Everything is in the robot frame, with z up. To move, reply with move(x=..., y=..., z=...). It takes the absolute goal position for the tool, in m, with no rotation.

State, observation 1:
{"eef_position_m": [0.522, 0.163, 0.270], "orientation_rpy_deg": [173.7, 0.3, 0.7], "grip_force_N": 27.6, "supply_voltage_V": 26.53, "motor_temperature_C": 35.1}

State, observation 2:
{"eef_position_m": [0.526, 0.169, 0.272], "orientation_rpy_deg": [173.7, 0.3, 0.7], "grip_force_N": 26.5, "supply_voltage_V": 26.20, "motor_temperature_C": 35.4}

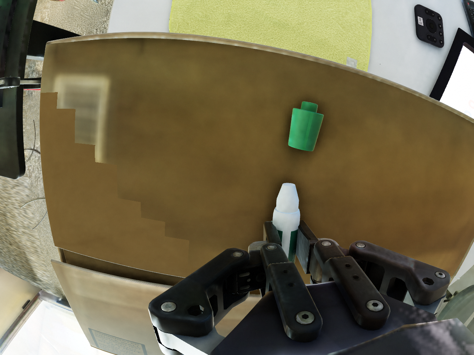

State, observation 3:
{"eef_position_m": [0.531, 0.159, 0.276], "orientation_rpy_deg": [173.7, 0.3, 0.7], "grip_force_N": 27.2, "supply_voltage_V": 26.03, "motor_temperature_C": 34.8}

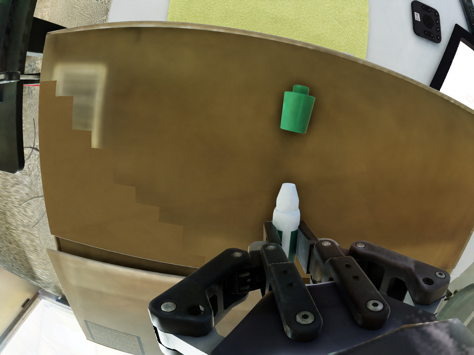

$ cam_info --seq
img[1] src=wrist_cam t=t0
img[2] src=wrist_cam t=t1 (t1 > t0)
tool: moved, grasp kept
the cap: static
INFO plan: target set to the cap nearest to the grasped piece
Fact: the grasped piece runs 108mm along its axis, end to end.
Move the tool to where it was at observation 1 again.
move(x=0.522, y=0.163, z=0.270)
